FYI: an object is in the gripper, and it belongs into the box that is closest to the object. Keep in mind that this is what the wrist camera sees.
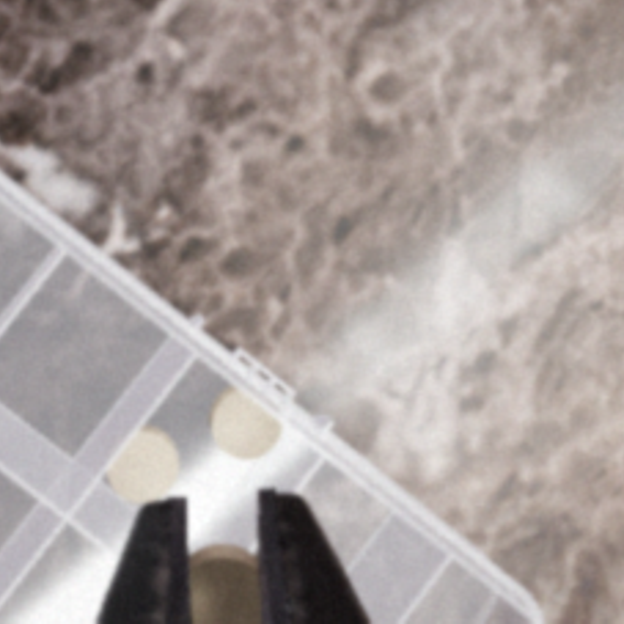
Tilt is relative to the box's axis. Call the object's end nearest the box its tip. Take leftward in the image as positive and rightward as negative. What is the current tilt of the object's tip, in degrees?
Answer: -7°
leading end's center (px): (223, 585)
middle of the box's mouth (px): (197, 486)
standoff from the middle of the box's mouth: 25.2 mm
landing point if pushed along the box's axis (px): (200, 486)
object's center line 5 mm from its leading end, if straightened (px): (229, 611)
